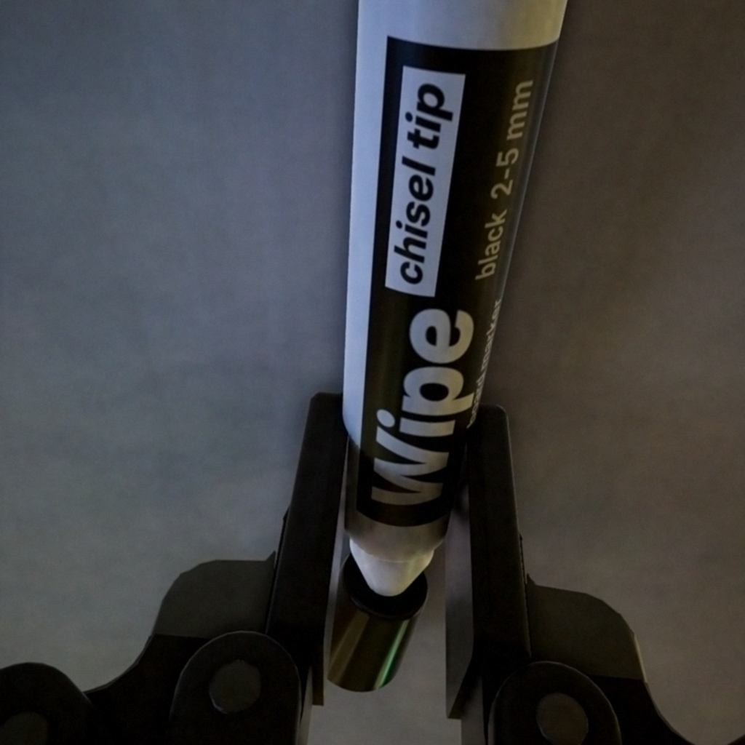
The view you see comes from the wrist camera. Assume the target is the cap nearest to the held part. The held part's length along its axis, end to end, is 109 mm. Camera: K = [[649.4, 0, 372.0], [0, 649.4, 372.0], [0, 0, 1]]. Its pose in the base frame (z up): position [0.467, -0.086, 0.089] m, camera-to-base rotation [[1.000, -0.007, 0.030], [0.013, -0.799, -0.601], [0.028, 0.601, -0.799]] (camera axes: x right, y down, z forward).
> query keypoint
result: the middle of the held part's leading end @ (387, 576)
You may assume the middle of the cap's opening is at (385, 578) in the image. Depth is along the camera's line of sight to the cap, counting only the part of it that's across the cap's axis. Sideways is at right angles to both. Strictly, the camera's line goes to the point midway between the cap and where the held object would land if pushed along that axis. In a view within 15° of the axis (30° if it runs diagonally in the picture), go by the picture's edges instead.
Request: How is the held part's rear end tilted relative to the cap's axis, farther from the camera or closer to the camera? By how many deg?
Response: Closer, 7.1°

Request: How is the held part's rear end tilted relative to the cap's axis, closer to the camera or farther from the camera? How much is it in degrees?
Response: Closer, 7.1°

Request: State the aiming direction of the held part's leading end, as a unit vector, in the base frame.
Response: [-0.04, -1.00, -0.04]

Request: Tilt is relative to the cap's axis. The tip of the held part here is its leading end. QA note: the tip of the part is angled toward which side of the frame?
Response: Right

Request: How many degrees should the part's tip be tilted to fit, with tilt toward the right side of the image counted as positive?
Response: -9.8°

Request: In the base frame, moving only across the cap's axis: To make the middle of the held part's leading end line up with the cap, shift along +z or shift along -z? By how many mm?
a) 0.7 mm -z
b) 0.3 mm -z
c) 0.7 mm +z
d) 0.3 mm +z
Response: a

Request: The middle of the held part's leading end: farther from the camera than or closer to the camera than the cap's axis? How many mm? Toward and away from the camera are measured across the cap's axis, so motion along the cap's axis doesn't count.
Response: Closer, 0.7 mm

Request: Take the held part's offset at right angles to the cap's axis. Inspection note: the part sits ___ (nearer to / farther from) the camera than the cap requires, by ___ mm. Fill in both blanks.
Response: Nearer to, 0.7 mm

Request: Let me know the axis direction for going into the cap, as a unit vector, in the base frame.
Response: [-0.25, -0.97, 0.00]

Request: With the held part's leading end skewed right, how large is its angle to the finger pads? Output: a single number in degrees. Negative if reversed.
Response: 0.0

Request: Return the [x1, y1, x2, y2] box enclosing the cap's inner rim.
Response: [347, 545, 424, 615]

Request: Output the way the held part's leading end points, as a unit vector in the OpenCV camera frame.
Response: [-0.06, 0.77, 0.63]

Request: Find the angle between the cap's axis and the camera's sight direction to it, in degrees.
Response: 39.1°

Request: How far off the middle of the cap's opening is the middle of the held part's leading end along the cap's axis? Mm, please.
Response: 1.8 mm

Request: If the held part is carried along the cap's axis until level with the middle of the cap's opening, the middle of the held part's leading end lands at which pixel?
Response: (385, 581)

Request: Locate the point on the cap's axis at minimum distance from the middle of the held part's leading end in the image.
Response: (388, 572)

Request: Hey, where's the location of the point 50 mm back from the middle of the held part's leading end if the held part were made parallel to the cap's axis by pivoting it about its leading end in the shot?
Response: (488, 356)
